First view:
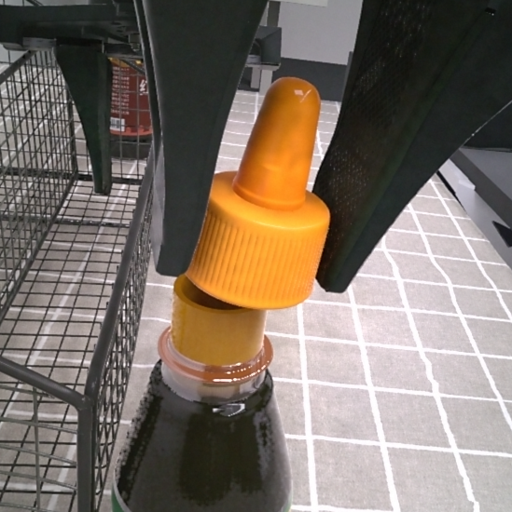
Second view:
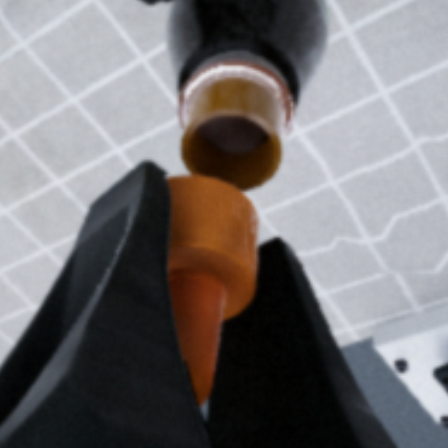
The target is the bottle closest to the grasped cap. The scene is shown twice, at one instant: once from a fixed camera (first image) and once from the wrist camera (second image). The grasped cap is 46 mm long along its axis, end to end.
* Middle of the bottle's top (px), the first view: x=221, y=288
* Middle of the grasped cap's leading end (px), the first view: x=247, y=272
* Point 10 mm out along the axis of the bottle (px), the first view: x=225, y=254
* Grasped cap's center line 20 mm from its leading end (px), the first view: x=267, y=195
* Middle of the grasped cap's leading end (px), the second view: x=193, y=221
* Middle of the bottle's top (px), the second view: x=230, y=152
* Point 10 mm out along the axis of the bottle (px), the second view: x=227, y=177
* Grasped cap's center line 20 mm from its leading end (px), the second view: x=187, y=289
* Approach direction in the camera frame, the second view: [0.13, -0.58, 0.80]
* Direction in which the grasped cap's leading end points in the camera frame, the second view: [0.06, -0.67, 0.74]
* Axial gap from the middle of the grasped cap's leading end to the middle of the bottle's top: 12.5 mm
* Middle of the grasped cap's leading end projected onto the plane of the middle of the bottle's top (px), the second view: x=199, y=188
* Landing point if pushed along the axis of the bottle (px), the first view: x=242, y=317
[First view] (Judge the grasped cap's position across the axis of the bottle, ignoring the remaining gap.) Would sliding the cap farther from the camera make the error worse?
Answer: No
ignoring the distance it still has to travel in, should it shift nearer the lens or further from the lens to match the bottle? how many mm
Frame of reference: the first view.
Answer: further from the lens, 13.2 mm
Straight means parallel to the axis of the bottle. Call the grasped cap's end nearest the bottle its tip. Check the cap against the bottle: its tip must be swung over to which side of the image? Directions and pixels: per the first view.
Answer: Right
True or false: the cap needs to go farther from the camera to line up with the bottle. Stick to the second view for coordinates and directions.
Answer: False
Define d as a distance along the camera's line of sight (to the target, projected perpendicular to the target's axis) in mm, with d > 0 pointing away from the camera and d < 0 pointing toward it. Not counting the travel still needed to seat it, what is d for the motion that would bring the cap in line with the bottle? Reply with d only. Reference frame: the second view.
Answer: -13.0
